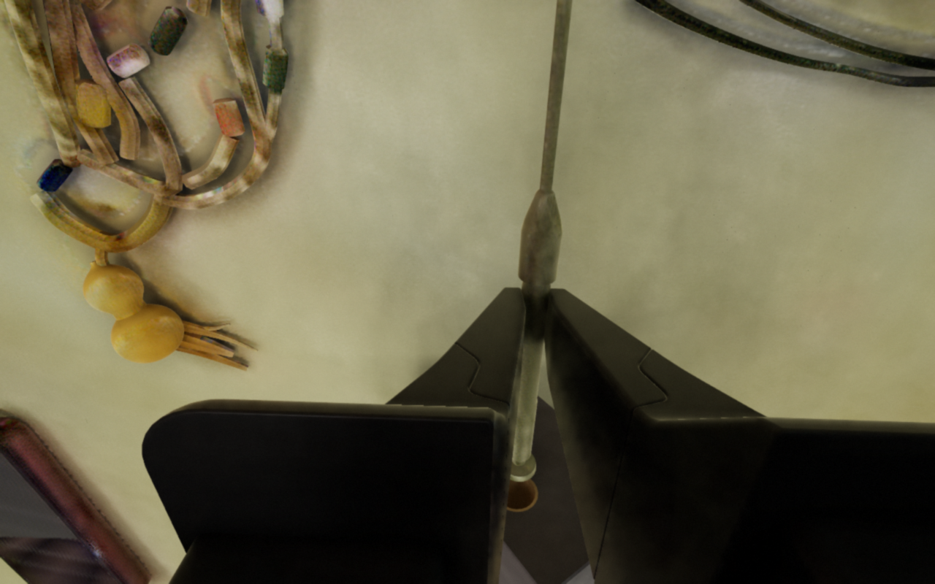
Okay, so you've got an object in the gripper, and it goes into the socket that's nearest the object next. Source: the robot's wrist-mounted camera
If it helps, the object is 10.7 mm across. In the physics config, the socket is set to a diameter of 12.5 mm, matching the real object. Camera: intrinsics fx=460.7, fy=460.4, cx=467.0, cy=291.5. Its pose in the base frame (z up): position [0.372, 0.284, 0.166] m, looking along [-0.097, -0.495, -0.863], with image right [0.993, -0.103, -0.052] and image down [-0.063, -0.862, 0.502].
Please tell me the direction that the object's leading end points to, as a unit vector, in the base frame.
[-0.10, -0.99, -0.08]

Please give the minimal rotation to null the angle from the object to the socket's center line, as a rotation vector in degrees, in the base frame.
[-5, 1, 0]

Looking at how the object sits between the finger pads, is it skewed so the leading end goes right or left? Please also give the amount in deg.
0°

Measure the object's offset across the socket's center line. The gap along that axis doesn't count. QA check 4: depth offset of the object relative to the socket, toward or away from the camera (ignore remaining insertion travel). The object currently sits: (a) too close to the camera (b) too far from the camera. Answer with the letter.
a

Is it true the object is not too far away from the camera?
Yes

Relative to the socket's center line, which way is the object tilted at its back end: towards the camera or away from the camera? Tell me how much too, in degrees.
5° towards

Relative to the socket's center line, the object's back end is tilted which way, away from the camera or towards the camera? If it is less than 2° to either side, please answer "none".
towards

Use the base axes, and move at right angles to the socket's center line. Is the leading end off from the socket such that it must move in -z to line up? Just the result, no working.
yes

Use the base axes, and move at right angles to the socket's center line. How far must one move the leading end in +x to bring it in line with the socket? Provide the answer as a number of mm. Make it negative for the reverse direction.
0
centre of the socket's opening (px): (515, 491)
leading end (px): (517, 469)
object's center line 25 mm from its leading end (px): (523, 414)
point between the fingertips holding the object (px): (528, 309)
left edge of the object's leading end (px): (501, 466)
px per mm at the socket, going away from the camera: 2.7
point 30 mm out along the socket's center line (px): (521, 424)
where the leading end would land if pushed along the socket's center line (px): (515, 495)
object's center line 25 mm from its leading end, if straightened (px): (523, 408)
